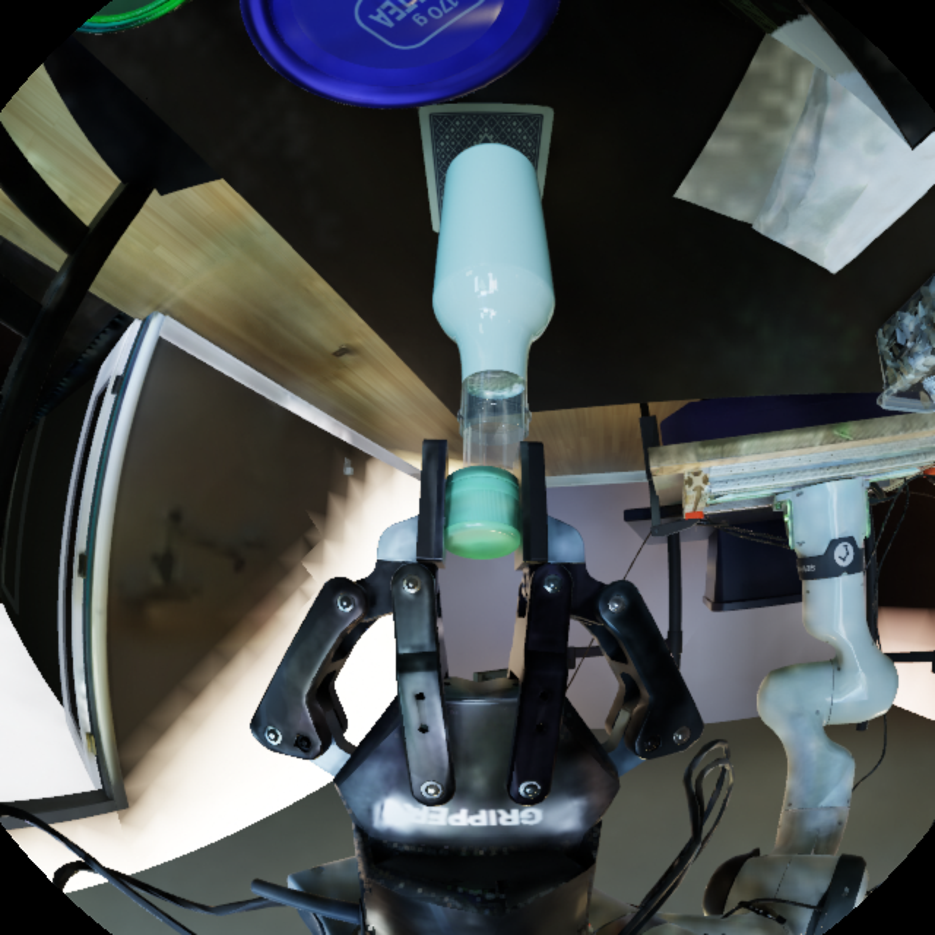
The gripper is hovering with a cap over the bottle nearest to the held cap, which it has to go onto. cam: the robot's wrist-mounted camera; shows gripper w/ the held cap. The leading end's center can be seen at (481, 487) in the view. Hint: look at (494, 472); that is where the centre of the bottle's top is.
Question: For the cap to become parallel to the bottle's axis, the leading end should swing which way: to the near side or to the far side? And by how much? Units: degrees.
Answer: near side, 19.8°
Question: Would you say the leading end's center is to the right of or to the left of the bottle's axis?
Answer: left
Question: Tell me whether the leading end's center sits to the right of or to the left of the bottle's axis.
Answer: left
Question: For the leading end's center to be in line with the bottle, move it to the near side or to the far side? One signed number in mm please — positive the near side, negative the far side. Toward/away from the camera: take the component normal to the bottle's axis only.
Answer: 1.9
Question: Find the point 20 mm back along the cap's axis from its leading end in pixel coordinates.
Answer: (481, 543)
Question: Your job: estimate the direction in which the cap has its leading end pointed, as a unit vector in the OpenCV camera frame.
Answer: [0.03, -0.81, 0.58]
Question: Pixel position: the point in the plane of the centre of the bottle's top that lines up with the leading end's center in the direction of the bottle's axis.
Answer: (482, 473)
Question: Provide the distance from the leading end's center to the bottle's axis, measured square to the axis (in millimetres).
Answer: 4.3 mm
